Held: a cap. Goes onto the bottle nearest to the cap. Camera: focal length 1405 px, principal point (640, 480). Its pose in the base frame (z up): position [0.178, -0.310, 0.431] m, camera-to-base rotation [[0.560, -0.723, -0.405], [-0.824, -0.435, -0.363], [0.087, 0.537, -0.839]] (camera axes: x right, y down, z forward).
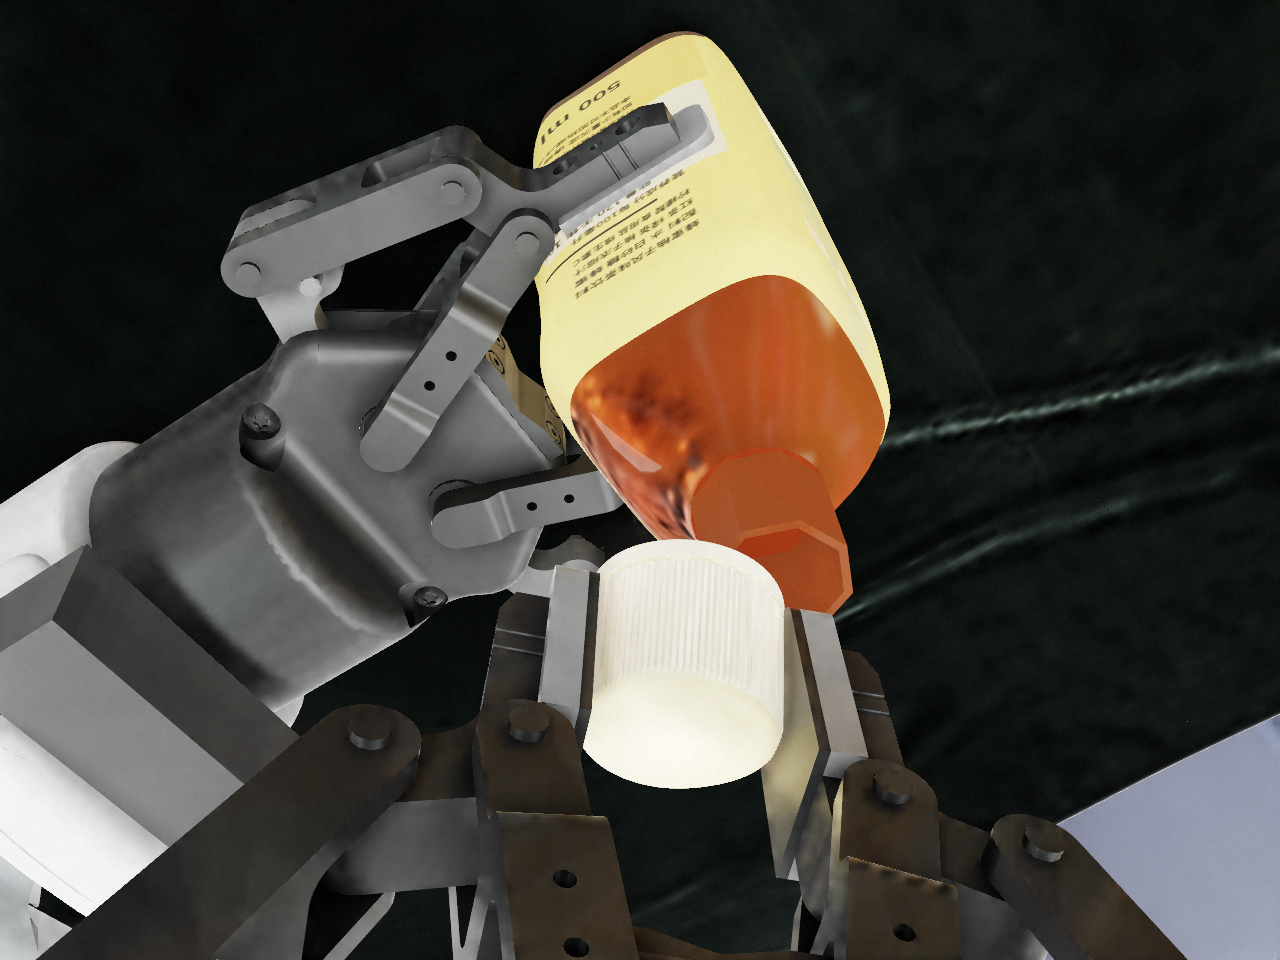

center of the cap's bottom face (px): (686, 601)
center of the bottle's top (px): (780, 584)
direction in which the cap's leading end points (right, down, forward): [0.07, -0.71, 0.70]
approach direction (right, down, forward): [-0.09, -0.54, 0.84]
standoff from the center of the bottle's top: 4.7 mm
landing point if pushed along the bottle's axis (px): (682, 583)
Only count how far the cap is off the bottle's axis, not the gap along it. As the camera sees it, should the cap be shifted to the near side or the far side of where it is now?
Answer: the far side
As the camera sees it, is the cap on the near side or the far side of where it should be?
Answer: the near side
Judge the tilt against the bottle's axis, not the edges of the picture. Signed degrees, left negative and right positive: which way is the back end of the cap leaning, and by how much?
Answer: -11°
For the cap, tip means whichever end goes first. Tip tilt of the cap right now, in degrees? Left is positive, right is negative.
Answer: -11°
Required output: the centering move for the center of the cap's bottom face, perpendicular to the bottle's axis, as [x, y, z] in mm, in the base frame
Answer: [7.9, -13.5, 0.0]
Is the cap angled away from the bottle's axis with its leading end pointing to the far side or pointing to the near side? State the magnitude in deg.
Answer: near side, 11°
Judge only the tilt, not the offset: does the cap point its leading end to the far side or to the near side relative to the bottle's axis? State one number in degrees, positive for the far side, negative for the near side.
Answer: -11
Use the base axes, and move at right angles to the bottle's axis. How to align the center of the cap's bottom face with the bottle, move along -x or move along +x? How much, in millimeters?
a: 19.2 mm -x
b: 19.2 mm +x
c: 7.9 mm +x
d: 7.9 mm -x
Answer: c
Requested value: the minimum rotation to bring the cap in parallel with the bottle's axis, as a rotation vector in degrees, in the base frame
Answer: [0, 15, 0]
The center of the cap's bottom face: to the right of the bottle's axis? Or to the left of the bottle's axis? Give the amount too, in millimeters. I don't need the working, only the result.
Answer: left, 15.0 mm
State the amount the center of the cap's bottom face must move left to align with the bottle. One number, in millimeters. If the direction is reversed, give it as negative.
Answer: -15.0
